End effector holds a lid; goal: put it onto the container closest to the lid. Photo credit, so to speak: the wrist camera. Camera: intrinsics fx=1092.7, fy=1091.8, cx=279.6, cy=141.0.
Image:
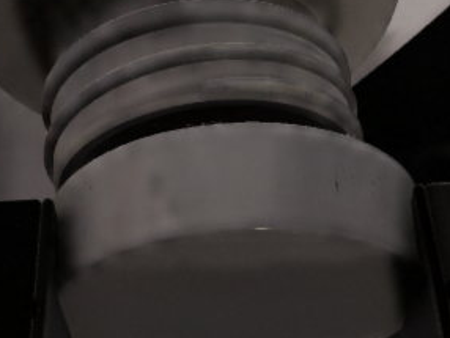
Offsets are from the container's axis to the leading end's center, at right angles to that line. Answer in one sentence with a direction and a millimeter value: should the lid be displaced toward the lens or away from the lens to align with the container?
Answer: It should be displaced 2.3 mm away from the lens.

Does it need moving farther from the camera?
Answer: Yes.

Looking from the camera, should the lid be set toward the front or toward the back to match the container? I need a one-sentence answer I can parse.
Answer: It should be set toward the back.

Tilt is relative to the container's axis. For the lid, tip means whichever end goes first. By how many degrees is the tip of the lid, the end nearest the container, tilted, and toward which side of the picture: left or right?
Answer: 4.7° to the right

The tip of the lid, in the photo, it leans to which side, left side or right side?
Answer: right

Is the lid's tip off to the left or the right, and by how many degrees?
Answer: The right, 4.7°

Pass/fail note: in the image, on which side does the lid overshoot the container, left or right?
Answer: Right

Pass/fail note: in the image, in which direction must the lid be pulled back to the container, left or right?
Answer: Left

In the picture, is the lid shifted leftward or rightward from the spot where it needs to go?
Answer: It's shifted rightward.
